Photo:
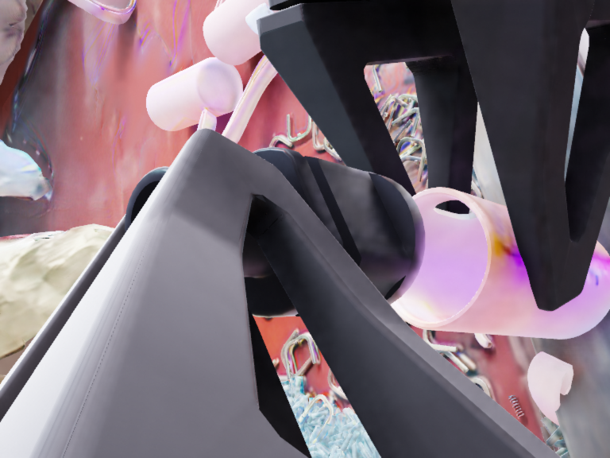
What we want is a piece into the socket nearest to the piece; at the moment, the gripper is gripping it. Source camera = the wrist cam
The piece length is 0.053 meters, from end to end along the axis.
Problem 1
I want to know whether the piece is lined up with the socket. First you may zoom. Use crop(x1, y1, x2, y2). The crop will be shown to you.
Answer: crop(210, 80, 490, 360)
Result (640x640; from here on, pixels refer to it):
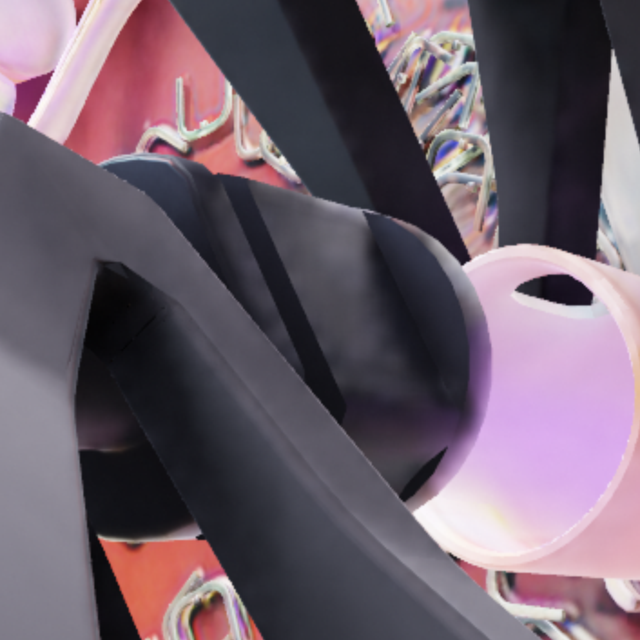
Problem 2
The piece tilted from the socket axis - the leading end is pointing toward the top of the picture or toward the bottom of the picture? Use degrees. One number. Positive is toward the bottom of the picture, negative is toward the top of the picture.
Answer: -3
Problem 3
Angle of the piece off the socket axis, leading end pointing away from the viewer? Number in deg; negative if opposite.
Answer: 13
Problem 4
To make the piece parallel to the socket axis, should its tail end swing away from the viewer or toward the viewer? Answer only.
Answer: Away
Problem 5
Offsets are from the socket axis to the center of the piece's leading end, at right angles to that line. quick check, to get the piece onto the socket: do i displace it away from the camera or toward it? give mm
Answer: toward the camera, 1.6 mm
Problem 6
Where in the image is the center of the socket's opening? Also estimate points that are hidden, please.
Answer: (502, 404)
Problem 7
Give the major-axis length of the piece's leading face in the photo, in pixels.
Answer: 312
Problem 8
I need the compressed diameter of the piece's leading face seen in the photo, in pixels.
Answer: 266
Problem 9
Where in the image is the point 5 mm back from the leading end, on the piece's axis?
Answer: (323, 366)
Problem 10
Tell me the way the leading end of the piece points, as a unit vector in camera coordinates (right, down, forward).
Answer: [0.60, 0.07, 0.79]
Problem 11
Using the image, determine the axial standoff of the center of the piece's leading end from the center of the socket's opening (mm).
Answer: 19.1
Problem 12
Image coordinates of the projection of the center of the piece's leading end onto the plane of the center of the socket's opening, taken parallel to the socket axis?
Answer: (490, 397)
